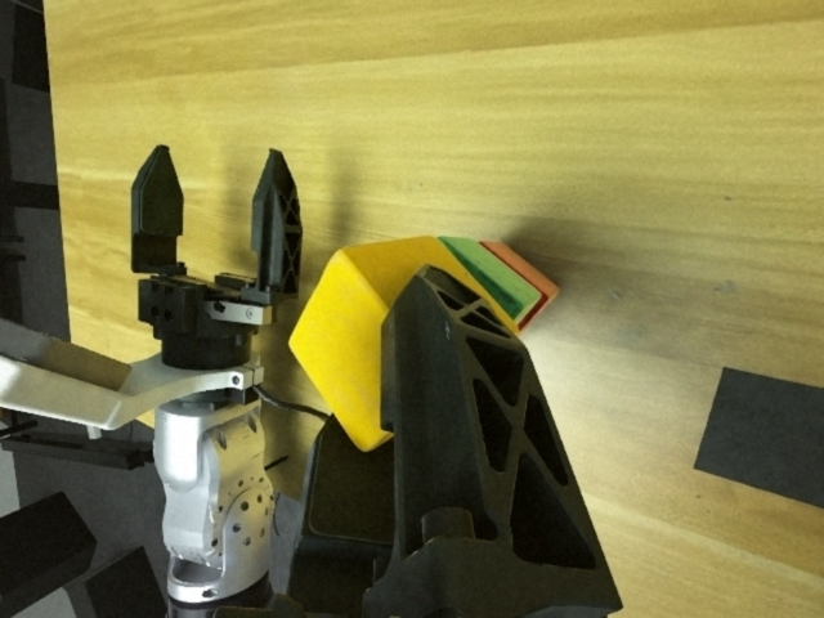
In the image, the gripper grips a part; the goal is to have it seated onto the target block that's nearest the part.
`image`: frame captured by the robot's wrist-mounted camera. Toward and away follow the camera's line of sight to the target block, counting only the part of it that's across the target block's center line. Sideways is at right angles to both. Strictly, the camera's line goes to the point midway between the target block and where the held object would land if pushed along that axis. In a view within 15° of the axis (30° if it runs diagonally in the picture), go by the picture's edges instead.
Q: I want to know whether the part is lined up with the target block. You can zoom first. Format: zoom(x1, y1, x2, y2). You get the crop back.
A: zoom(250, 140, 620, 510)
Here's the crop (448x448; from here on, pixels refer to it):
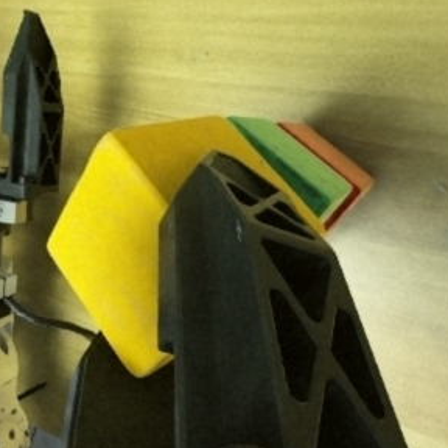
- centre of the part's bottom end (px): [231, 217]
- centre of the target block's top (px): [236, 208]
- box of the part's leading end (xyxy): [155, 110, 330, 315]
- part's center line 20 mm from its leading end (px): [182, 238]
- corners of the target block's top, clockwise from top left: [224, 112], [332, 201], [247, 301], [155, 214]
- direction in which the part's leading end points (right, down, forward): [0.63, -0.22, 0.74]
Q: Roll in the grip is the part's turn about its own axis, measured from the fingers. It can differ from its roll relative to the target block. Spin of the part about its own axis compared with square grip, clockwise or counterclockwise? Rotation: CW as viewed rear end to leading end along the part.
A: clockwise
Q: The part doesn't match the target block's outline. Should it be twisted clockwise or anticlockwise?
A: anticlockwise
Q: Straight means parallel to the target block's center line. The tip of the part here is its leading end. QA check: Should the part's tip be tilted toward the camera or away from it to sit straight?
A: The tip should be tilted 14° away from the camera.
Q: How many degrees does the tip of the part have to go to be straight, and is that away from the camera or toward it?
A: 14°, away from the camera
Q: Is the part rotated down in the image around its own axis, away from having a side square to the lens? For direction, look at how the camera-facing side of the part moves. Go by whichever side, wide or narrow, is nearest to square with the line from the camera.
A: no
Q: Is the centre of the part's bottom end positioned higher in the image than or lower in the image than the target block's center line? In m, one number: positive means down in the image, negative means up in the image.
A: 0.0018
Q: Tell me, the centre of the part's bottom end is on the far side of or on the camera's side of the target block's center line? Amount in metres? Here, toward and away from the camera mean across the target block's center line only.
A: 0.0038 m to the camera's side
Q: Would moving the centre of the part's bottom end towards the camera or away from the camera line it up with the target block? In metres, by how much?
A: 0.0038 m away
